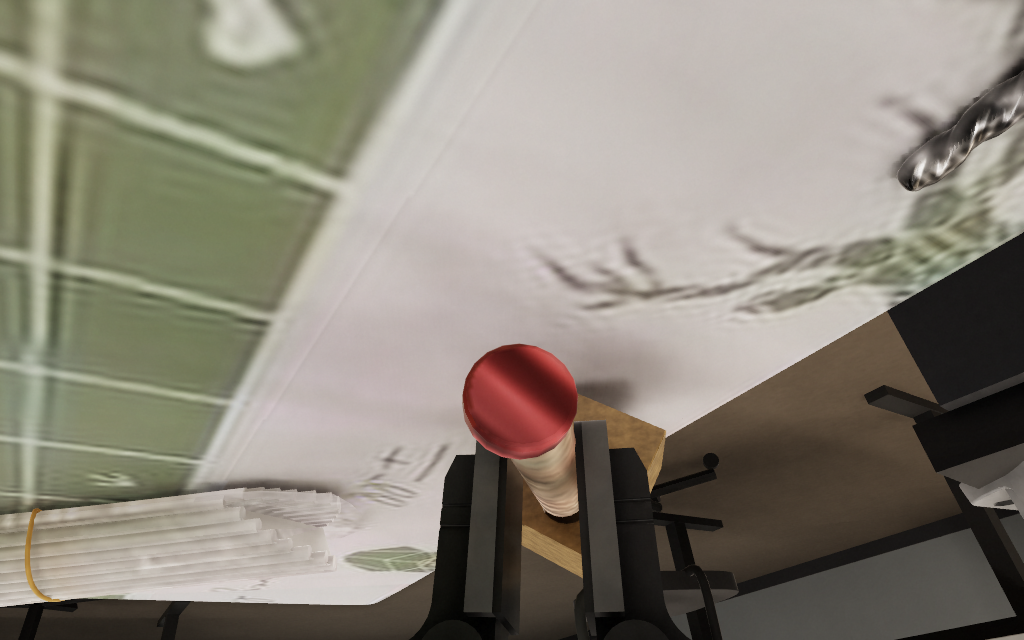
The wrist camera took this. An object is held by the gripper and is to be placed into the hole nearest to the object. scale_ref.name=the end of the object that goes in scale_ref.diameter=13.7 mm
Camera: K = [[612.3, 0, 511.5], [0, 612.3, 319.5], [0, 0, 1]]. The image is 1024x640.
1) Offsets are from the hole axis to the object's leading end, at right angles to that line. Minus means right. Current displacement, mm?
1 mm
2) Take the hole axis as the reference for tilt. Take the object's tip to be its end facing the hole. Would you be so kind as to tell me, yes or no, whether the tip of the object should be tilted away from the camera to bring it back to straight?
No
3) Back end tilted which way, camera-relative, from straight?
Toward the camera.
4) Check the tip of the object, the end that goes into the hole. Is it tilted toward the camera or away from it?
Away from it
